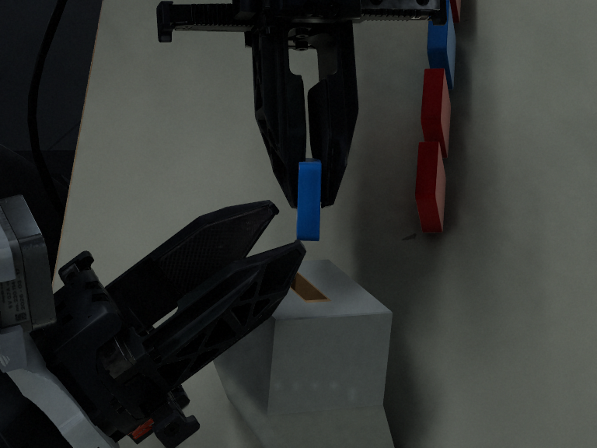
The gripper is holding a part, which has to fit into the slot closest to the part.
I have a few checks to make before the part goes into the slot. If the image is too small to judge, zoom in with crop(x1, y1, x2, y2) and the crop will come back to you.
crop(220, 80, 440, 300)
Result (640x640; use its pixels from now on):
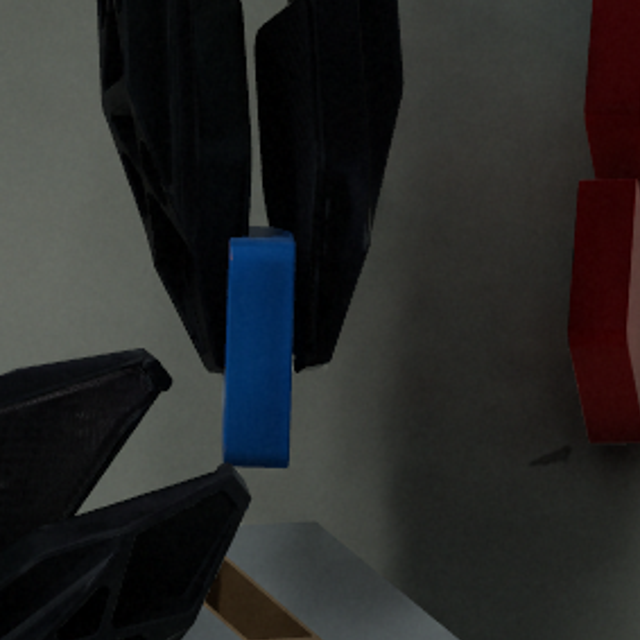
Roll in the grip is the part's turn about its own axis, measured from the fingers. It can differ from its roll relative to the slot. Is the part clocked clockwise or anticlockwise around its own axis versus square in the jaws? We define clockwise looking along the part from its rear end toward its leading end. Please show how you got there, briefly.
Across its leading end, its midline runs from (221, 455) to (286, 457)
Square in the fingers, that would run from (223, 456) to (285, 456)
So it's rolled about 14° clockwise
=> Clockwise
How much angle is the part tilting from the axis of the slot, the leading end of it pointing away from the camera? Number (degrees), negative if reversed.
-12
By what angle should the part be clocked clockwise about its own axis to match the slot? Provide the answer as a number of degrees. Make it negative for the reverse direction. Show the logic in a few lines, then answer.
Across its leading end, its midline runs from (221, 455) to (286, 457)
Matched to the slot, that would run from (224, 457) to (283, 456)
So it's rolled about 23° clockwise
=> -23
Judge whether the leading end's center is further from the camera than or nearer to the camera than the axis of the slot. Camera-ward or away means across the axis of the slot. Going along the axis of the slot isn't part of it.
Nearer
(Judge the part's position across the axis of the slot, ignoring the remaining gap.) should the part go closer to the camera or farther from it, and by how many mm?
farther from the camera, 2.1 mm
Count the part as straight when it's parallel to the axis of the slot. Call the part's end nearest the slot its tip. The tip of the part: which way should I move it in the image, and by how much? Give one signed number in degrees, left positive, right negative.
3°
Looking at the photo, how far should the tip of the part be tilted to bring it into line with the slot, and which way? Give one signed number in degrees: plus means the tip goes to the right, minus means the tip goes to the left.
-3°
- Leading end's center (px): (254, 456)
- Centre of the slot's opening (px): (236, 599)
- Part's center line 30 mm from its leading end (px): (260, 247)
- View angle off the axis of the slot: 70°
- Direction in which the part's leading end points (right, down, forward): [-0.03, 0.99, 0.11]
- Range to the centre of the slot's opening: 84.8 cm
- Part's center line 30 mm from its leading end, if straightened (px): (272, 256)
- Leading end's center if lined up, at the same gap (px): (249, 451)
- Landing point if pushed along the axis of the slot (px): (240, 604)
